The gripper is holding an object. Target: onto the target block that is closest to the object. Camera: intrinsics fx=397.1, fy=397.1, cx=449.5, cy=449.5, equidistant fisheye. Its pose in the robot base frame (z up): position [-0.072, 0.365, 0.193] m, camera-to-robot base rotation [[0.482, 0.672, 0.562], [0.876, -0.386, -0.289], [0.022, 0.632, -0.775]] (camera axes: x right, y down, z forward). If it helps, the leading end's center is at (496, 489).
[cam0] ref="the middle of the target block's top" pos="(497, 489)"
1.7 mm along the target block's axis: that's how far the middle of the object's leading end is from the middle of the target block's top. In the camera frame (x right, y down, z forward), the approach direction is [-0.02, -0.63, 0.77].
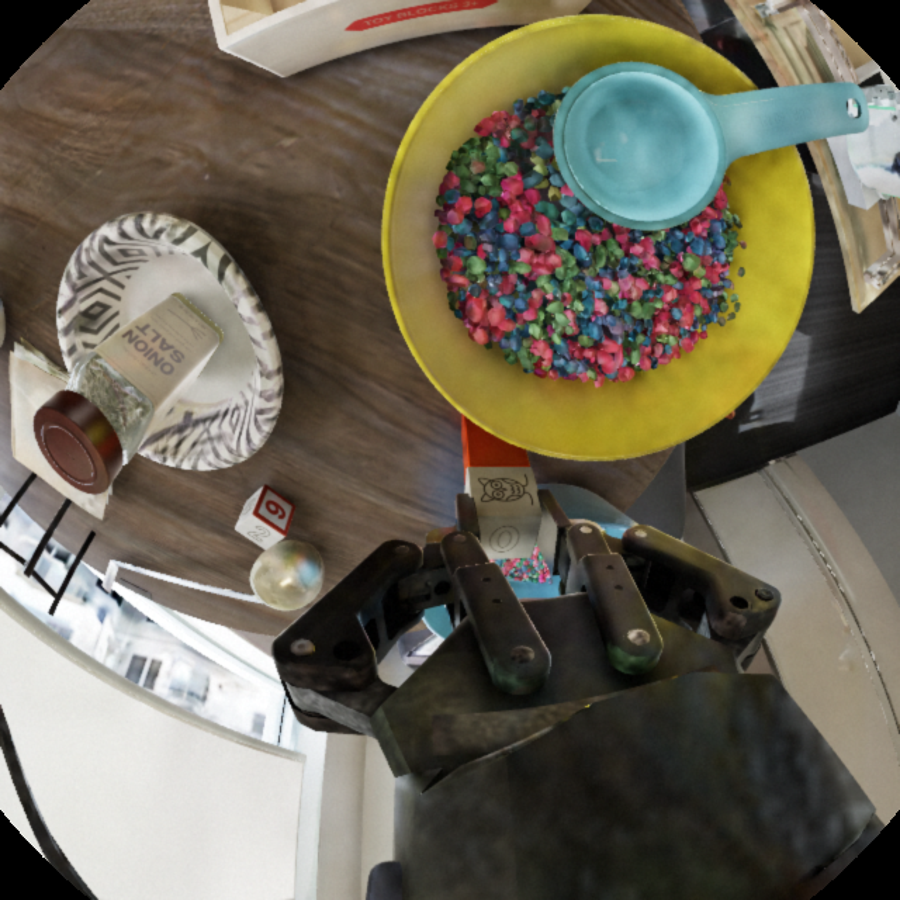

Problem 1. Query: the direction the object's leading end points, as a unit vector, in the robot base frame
[-0.01, -0.01, -1.00]
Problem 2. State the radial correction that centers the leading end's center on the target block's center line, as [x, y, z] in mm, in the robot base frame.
[1.9, 0.2, 0.0]
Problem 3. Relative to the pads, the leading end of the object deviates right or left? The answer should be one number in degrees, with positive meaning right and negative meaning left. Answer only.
1
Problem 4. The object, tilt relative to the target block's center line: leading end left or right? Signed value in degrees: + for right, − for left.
-1
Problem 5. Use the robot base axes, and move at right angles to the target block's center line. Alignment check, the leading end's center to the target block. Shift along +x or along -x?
+x
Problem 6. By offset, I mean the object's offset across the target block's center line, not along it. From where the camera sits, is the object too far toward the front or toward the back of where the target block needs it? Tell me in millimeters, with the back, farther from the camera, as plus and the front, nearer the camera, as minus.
-1.7 mm
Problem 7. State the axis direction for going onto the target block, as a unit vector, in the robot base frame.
[0.00, 0.00, -1.00]
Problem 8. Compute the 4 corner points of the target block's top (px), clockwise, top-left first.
(468, 467), (531, 465), (523, 508), (466, 510)
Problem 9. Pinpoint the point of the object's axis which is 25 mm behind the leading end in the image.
(502, 530)
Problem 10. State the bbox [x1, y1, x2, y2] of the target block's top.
[466, 465, 531, 510]
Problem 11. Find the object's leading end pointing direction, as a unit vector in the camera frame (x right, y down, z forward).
[-0.04, -0.63, 0.77]
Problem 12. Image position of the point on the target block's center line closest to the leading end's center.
(497, 491)
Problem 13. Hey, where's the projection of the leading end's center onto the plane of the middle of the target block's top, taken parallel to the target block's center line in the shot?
(495, 487)
